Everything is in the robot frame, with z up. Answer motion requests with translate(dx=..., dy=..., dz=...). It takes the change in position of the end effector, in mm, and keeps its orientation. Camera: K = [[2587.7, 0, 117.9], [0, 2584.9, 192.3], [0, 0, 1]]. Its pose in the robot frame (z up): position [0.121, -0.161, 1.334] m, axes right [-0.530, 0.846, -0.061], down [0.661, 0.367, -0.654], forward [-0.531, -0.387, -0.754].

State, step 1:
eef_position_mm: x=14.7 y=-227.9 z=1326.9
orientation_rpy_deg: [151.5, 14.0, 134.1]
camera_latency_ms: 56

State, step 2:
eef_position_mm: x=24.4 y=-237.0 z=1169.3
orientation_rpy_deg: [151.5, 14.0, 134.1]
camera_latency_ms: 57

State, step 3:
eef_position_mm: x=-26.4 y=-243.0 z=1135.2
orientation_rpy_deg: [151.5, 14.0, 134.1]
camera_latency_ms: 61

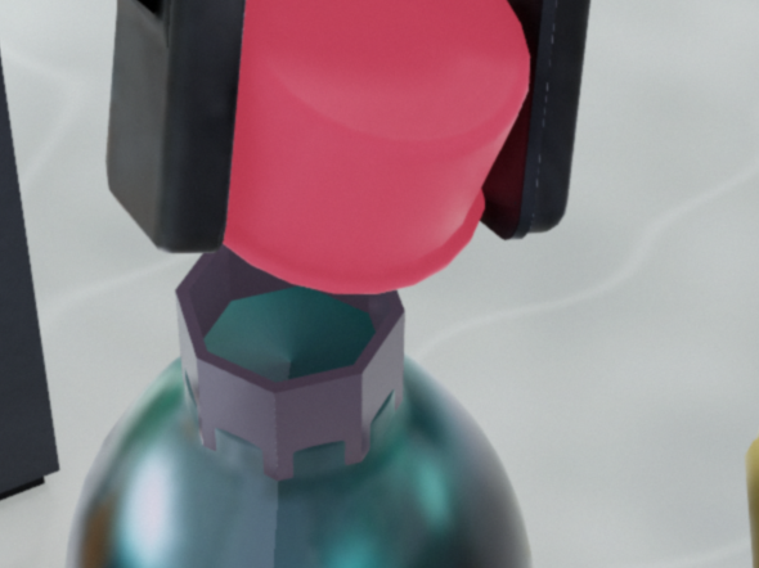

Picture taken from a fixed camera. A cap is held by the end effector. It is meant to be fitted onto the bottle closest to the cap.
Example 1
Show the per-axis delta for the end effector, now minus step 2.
x=-50.8 y=-6.0 z=-34.1
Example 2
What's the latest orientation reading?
[151.5, 14.0, 134.1]
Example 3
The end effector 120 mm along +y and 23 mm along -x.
translate(dx=-23.0, dy=120.0, dz=0.0)
